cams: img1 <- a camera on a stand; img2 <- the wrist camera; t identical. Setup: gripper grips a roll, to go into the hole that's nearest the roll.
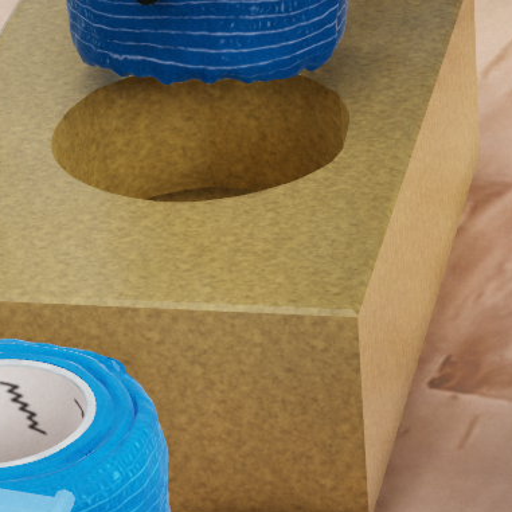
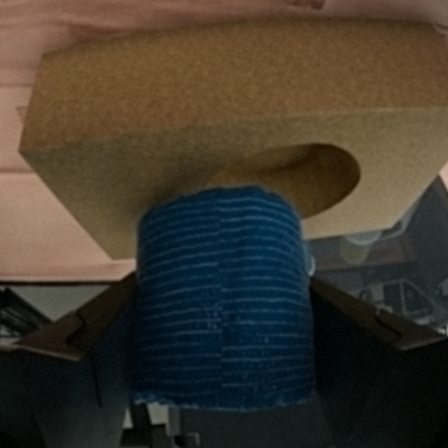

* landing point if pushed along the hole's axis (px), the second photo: [216, 203]
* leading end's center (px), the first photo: [212, 43]
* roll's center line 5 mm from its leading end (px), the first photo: [211, 16]
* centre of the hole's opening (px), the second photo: [282, 192]
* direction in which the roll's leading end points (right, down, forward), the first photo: [0.04, 0.91, 0.42]
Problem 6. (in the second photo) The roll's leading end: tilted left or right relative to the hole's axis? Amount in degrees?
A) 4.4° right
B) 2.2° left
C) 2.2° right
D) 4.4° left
A
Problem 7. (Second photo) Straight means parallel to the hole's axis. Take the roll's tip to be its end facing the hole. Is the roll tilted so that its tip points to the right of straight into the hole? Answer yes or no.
yes
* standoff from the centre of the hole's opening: 6 mm
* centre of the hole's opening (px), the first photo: [202, 129]
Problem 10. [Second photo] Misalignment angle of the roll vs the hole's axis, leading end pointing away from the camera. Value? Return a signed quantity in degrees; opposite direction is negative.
1.4
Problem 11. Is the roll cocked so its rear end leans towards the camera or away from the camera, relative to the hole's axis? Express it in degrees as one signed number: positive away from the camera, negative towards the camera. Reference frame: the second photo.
-1.4
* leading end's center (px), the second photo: [218, 220]
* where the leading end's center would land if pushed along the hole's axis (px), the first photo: [214, 74]
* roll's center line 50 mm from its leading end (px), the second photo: [221, 389]
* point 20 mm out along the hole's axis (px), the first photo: [194, 22]
